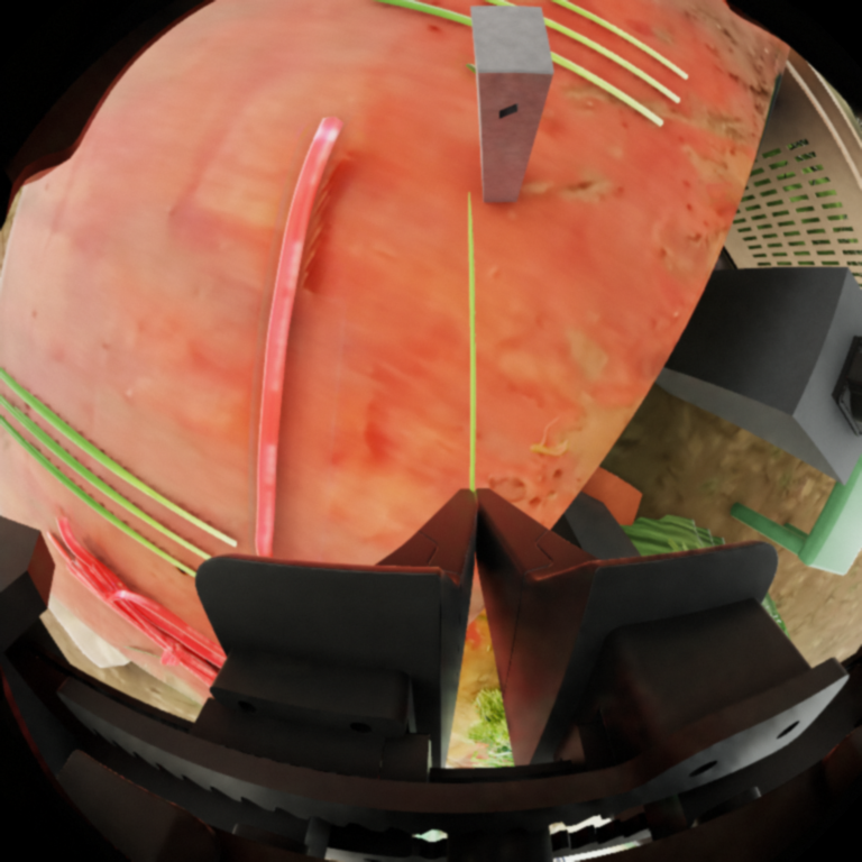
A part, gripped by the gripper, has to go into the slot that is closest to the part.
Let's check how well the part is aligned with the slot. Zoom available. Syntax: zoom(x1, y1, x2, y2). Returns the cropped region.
zoom(370, 70, 620, 320)
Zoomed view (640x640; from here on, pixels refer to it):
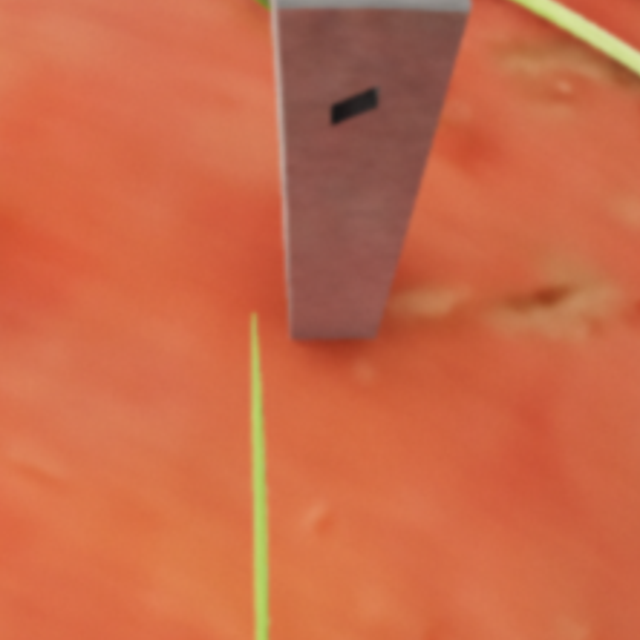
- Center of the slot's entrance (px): (354, 106)
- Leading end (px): (253, 312)
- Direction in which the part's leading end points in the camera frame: [-0.01, -0.98, -0.18]
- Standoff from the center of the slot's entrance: 22.5 mm
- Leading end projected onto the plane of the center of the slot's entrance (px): (242, 134)
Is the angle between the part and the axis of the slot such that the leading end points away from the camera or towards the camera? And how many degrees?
Away, 8 degrees
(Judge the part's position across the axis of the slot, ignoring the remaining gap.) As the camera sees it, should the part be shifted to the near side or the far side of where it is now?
the near side
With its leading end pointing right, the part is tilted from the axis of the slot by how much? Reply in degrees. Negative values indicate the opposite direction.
0
